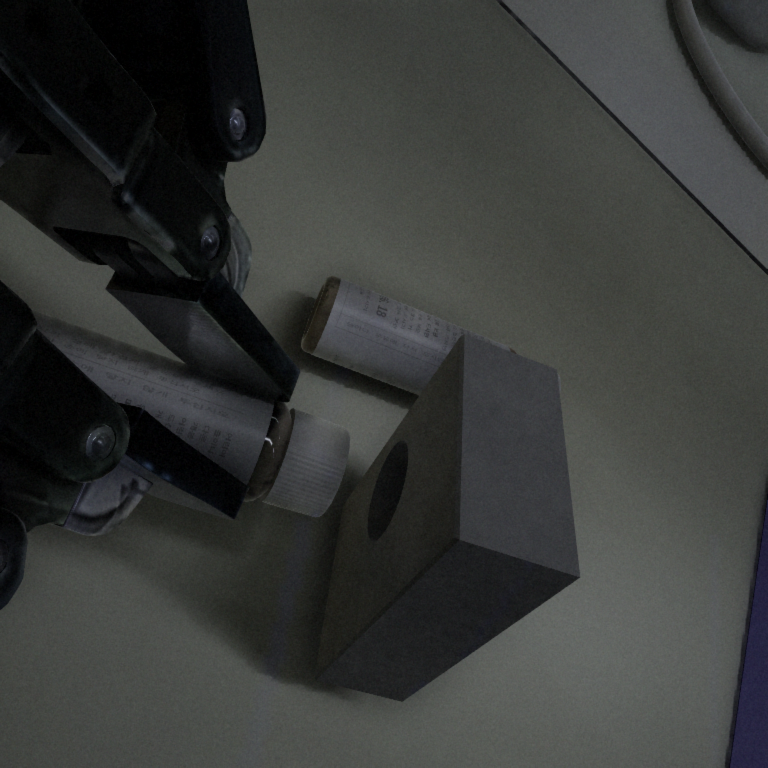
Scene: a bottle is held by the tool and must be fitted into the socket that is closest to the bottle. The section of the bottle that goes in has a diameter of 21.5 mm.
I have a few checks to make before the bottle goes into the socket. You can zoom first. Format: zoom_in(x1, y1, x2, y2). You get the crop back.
zoom_in(10, 240, 450, 680)
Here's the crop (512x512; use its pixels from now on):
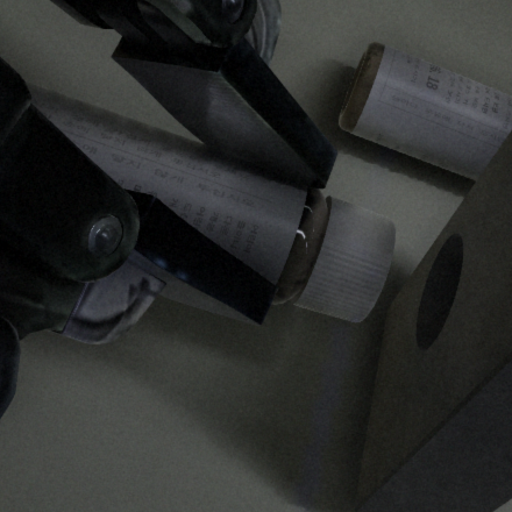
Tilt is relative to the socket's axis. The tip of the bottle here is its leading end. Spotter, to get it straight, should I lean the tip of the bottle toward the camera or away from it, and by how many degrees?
Toward the camera, 4°
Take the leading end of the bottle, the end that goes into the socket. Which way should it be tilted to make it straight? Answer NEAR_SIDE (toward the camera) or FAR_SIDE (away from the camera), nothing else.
NEAR_SIDE
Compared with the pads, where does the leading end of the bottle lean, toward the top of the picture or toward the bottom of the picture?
up
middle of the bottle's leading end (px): (375, 270)
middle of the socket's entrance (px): (438, 290)
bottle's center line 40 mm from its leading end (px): (170, 203)
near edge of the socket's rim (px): (455, 296)
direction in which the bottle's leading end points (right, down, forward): [0.90, 0.34, 0.27]
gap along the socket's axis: 0.013 m
